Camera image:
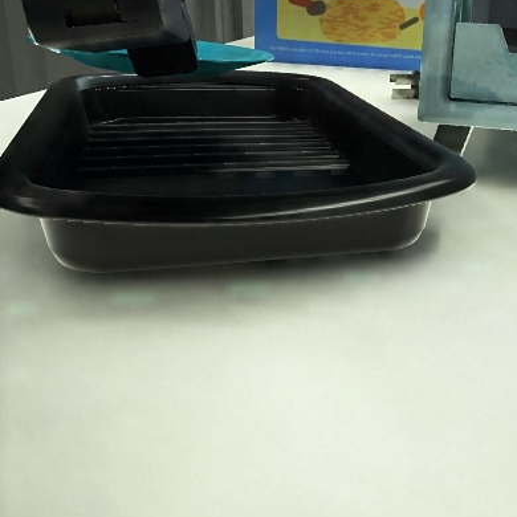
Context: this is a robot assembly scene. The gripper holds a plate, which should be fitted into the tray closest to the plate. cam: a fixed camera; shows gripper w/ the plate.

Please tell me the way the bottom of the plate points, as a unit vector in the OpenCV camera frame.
[-0.10, 0.95, 0.30]
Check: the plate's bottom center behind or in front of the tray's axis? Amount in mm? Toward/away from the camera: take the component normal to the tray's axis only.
Can't tell exactly from this view: somewhere between 1 mm in front and 11 mm behind. A closer look or another angle would help.
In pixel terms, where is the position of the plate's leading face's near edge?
x=152, y=75
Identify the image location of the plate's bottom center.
x=155, y=66
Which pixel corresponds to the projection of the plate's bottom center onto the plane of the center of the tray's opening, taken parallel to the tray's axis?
x=158, y=109
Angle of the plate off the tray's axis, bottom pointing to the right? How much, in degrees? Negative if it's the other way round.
-4.4
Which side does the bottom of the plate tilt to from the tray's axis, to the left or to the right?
Left
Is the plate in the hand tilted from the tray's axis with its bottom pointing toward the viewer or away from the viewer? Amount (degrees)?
Toward, 1.7°
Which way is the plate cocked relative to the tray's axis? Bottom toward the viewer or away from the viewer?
Toward
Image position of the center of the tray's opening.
x=219, y=111
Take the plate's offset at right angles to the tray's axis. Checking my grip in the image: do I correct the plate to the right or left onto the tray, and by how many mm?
Right, 26 mm
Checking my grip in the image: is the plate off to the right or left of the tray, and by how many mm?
Left, 26 mm
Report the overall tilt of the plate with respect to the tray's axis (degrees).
4.7°
